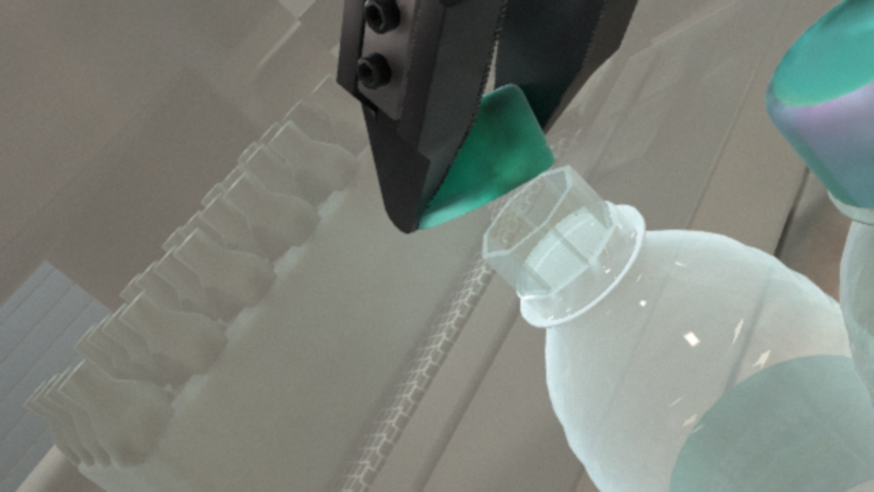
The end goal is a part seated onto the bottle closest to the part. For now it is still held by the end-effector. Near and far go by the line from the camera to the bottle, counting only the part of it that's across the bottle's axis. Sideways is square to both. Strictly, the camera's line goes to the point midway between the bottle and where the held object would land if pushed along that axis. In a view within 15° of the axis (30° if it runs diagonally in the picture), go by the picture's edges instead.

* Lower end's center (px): [486, 195]
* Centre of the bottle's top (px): [525, 211]
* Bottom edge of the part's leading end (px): [417, 230]
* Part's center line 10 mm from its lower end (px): [464, 150]
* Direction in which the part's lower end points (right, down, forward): [0.45, 0.89, 0.12]
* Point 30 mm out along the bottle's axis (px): [420, 106]
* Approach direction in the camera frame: [0.70, 0.65, 0.29]
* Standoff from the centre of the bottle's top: 7.8 mm
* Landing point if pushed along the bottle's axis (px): [512, 221]
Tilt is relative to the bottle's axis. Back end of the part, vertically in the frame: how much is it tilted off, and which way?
19°, up
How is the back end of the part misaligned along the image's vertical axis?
Tilted up
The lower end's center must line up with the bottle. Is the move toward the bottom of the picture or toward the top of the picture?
Up
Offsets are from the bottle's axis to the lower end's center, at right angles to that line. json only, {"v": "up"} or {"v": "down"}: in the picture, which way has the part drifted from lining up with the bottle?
{"v": "down"}
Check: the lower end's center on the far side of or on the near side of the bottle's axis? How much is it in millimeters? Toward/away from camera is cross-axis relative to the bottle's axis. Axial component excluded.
Far side, 1.3 mm
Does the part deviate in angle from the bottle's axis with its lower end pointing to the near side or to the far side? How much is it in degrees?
Near side, 12 degrees
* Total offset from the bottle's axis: 3.6 mm
